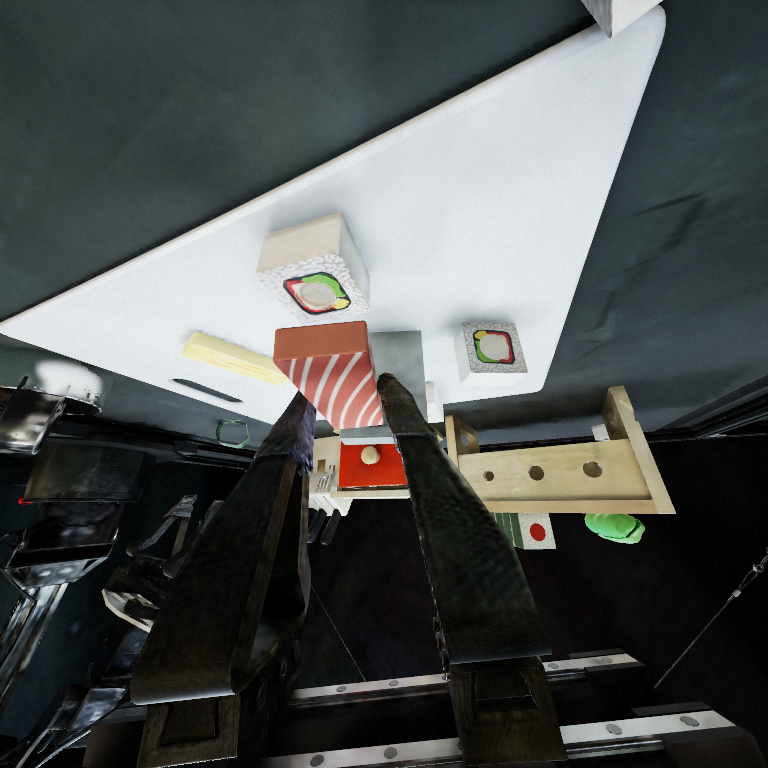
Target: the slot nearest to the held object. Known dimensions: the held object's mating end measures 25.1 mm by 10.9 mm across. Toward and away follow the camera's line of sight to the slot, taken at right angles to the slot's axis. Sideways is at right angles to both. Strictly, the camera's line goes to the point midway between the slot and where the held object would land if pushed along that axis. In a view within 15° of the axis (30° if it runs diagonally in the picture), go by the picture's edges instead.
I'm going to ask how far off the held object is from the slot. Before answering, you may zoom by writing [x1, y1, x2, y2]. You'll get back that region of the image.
[250, 310, 450, 510]
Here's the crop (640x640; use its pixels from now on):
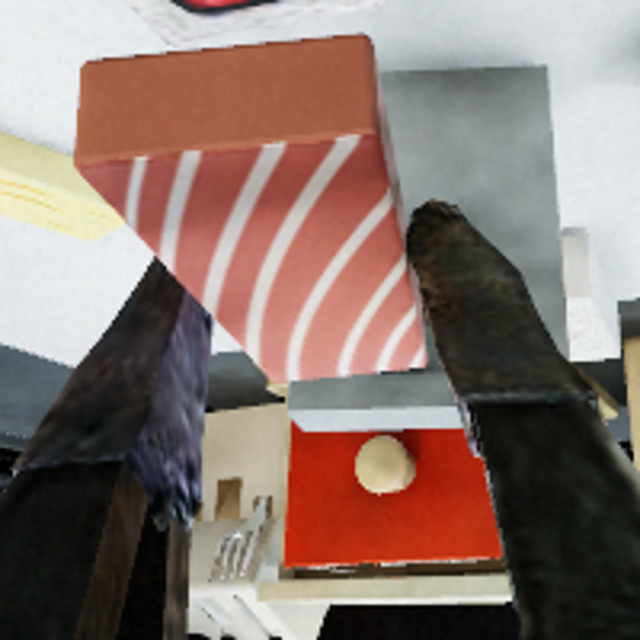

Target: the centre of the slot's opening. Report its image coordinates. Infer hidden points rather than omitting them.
[406, 340]

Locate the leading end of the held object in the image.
[348, 343]

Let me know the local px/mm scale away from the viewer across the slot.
5.1

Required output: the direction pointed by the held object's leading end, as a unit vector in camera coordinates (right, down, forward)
[0.05, 0.39, 0.92]

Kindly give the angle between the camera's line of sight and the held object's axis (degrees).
18 degrees

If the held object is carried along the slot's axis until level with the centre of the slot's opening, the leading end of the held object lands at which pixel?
[366, 379]

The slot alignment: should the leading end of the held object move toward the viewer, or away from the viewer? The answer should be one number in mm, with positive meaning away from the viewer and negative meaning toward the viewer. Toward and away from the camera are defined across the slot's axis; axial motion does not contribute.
4.1

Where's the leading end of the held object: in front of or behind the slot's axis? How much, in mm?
in front, 4.1 mm

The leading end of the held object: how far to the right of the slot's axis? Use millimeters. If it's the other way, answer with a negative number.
-9.6

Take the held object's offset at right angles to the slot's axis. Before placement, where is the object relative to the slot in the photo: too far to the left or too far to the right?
It's too far to the left.

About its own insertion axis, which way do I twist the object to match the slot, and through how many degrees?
Clockwise, through 5 degrees.

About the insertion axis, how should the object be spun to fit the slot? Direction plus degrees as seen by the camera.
CW 5°

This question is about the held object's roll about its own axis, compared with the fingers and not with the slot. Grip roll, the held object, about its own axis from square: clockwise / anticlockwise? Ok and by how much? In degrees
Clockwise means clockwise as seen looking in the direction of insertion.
0 degrees
